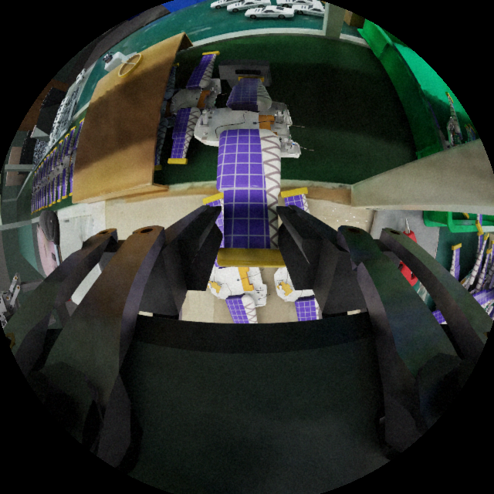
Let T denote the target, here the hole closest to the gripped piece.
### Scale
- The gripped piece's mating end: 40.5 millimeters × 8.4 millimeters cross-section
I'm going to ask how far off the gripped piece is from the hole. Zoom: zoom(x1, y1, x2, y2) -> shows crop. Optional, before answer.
zoom(190, 50, 290, 150)
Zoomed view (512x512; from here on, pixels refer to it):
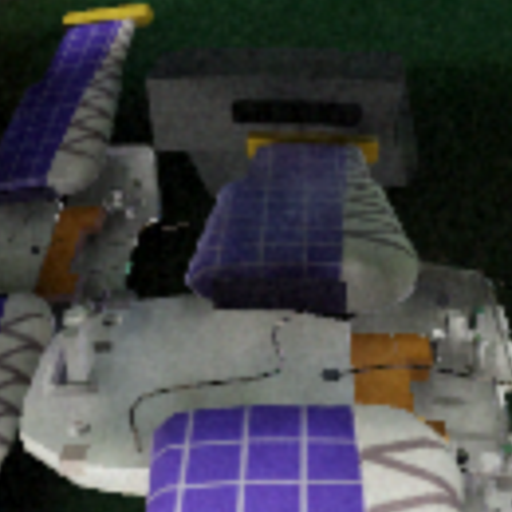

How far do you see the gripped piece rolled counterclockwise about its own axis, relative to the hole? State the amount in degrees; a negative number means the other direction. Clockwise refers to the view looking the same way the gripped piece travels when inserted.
-2

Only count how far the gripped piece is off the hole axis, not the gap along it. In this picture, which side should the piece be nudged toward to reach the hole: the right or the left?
It should be nudged toward the left.

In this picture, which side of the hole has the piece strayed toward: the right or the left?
It has strayed toward the right.

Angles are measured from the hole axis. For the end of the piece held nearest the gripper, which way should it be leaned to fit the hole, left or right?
left

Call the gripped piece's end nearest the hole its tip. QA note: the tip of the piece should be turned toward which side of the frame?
Right

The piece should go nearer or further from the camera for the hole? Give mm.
Nearer, 5.0 mm.

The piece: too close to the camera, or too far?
Too far

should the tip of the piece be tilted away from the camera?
no

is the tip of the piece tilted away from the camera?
yes

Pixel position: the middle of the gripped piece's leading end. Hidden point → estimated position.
(312, 141)

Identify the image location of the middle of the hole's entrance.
(296, 112)

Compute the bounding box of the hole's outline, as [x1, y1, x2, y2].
[230, 100, 362, 127]

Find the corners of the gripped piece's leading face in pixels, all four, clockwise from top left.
(247, 129), (377, 134), (375, 156), (247, 150)

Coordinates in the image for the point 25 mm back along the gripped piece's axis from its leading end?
(312, 163)

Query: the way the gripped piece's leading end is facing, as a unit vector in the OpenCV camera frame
[0.01, -0.95, 0.31]

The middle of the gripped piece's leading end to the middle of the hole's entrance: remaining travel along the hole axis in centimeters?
Can't tell exactly from this far: roughly 0.00 to 2.60 cm. A closer look would help.

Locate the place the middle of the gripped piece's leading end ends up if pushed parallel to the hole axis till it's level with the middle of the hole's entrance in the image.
(314, 127)

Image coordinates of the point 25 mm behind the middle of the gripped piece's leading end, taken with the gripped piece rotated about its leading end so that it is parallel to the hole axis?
(306, 172)
